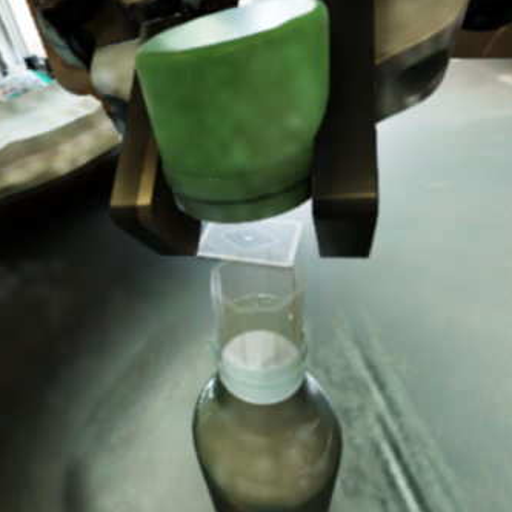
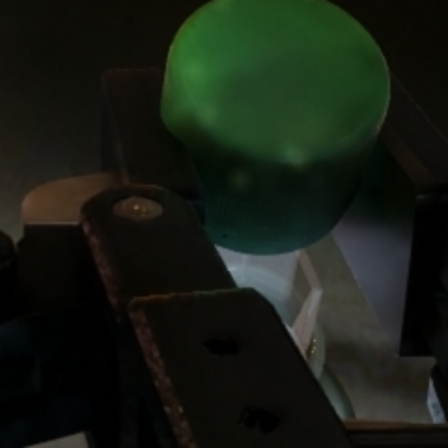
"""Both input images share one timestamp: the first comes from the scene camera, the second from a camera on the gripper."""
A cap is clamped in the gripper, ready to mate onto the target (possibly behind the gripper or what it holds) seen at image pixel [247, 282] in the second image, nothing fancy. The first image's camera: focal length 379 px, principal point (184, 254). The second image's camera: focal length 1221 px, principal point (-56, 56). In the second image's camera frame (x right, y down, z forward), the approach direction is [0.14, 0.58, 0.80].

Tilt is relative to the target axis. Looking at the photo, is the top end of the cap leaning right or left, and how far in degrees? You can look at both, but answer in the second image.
Right, 4°
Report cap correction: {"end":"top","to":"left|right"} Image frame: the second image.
{"end":"top","to":"left"}
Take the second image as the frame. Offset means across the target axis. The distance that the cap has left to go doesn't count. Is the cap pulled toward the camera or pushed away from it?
pushed
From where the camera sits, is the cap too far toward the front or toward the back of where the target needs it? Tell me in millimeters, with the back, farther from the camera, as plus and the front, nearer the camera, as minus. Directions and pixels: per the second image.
+3 mm
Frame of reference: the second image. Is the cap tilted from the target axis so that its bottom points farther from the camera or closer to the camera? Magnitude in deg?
closer, 1 degree
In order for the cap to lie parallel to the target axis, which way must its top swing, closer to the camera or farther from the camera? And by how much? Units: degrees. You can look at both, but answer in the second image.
closer, 1 degree
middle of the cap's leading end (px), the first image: (247, 179)
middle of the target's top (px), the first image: (256, 277)
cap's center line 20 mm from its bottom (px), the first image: (227, 47)
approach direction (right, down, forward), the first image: [0.17, 0.76, 0.63]
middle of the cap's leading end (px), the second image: (252, 169)
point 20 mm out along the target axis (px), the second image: (256, 216)
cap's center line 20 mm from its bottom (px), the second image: (275, 81)
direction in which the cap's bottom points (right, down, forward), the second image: [0.07, 0.59, 0.81]
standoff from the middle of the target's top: 26 mm
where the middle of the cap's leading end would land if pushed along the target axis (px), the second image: (241, 259)
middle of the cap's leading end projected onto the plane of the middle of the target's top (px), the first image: (254, 289)
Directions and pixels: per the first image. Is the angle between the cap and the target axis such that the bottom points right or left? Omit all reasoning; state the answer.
right
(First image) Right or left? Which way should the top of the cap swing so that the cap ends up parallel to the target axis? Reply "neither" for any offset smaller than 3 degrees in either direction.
right
